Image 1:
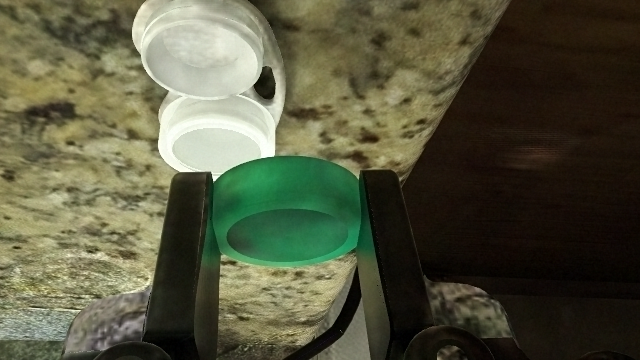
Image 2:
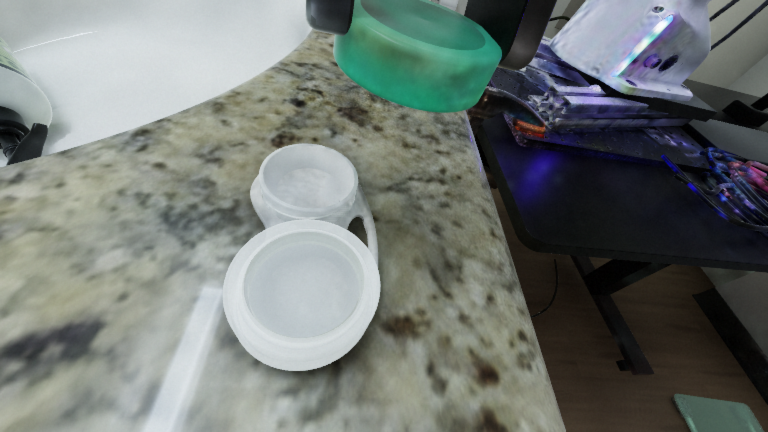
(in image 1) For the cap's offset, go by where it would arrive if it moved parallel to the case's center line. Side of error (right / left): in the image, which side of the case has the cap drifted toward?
Right
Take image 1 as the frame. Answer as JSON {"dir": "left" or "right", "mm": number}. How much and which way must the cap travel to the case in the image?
{"dir": "left", "mm": 18.8}
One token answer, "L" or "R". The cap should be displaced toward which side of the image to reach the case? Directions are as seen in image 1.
L
